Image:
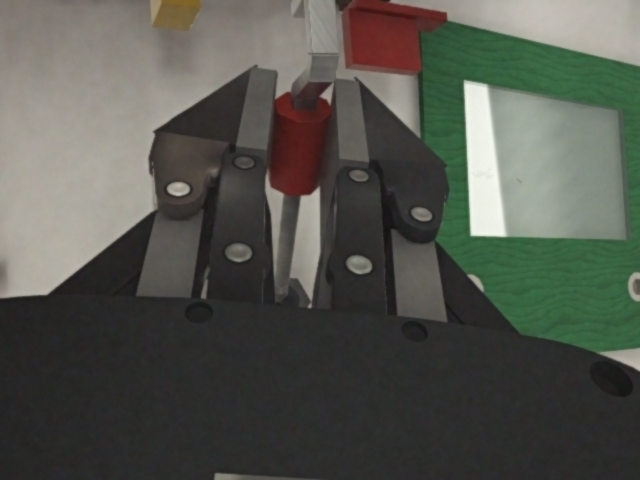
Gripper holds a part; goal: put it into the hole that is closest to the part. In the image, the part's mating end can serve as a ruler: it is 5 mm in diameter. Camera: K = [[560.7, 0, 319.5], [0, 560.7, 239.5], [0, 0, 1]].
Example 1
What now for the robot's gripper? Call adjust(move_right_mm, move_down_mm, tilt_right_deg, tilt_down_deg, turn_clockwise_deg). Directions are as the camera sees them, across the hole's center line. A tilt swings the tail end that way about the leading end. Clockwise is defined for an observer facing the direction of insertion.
adjust(2.2, -0.4, 6, 24, 0)

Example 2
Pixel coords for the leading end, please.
(279, 299)

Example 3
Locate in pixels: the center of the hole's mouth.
(284, 300)

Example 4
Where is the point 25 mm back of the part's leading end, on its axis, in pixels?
(285, 245)

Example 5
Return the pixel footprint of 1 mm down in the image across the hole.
2.9

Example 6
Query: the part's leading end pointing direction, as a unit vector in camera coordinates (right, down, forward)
[-0.13, 0.72, 0.68]

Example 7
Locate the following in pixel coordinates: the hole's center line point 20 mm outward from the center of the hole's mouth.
(297, 282)

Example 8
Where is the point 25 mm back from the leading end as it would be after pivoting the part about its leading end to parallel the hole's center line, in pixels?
(294, 275)
